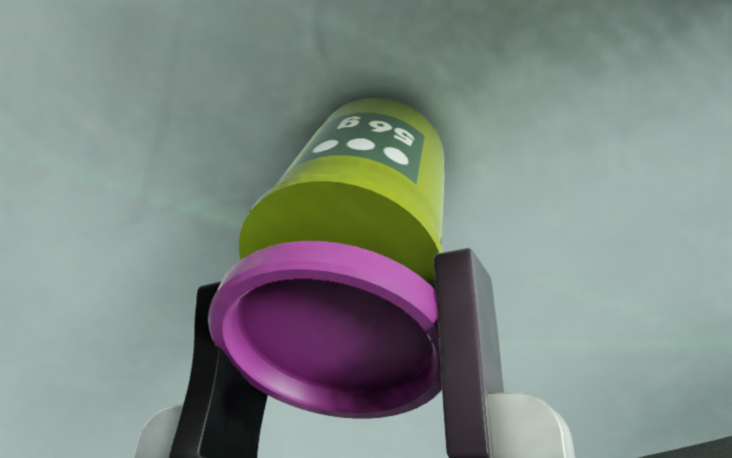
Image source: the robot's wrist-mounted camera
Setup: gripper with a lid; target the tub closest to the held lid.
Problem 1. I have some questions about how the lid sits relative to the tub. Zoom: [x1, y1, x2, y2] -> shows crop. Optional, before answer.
[180, 38, 600, 458]
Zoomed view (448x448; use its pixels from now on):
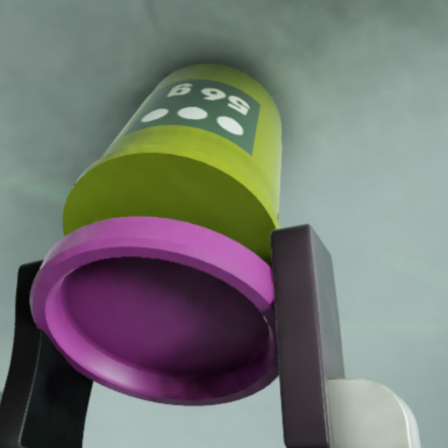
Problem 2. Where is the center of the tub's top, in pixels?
[169, 246]
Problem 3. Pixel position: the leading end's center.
[165, 309]
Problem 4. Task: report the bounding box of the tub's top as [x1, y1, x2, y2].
[62, 152, 280, 321]
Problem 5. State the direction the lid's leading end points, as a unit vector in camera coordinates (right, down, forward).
[0.16, -0.67, 0.73]
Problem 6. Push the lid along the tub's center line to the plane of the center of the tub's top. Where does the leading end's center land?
[180, 258]
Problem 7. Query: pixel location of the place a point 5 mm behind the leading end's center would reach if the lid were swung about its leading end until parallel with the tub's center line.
[160, 329]
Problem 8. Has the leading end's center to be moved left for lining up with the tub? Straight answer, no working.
Yes
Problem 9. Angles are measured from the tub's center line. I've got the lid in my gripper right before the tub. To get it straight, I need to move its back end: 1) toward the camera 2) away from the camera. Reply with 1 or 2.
1
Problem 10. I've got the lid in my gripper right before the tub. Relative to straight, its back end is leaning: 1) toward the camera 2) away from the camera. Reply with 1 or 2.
2
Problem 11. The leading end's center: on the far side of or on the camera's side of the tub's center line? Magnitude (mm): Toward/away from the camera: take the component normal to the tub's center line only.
Far side, 3 mm
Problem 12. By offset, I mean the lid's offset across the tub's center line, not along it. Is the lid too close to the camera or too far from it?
Too far
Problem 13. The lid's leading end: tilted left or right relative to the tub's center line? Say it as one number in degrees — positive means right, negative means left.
-2
